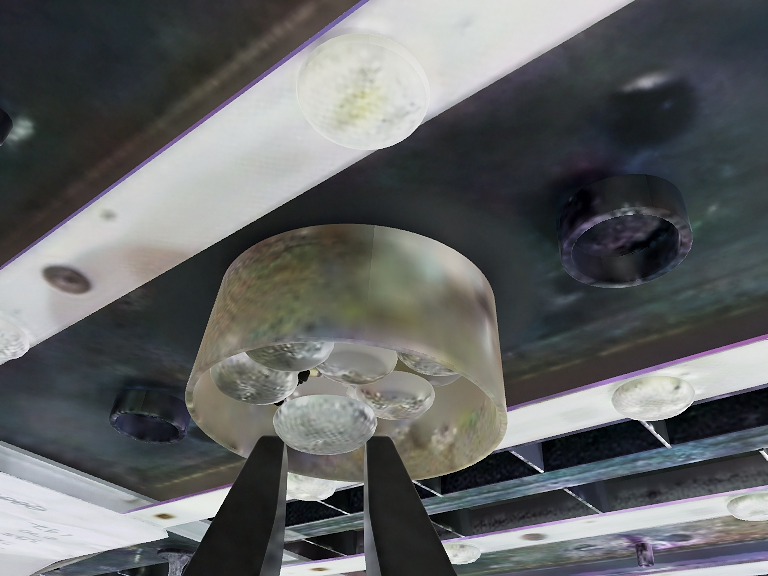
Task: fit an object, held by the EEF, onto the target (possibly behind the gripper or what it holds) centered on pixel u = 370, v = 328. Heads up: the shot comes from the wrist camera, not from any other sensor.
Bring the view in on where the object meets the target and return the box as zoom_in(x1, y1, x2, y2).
zoom_in(230, 250, 440, 460)
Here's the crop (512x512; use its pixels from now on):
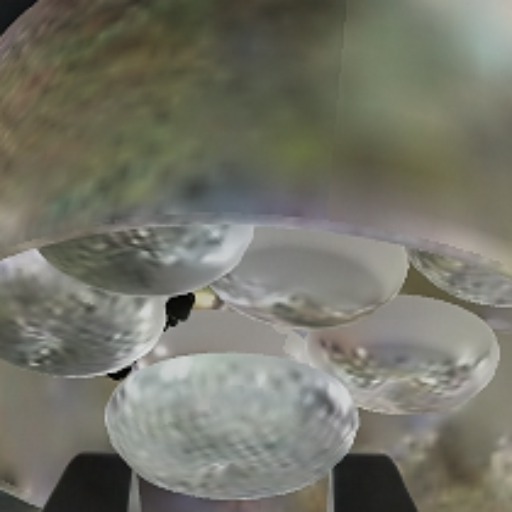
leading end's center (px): (233, 408)
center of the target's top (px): (341, 192)
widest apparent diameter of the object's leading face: 252 px
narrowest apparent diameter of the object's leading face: 109 px
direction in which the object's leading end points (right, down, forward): [-0.02, -0.81, 0.59]
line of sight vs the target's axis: 57 degrees
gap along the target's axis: 14 mm
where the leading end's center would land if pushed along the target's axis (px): (257, 221)
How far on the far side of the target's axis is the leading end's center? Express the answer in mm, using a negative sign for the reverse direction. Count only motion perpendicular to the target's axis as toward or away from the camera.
5
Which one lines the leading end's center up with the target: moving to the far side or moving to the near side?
near side
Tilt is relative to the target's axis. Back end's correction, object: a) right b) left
b
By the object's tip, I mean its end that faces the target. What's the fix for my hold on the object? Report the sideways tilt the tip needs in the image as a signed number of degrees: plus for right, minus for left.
5°
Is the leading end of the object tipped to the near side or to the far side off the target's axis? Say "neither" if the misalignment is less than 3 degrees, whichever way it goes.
neither
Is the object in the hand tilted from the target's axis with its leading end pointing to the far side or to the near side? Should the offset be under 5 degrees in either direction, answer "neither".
neither
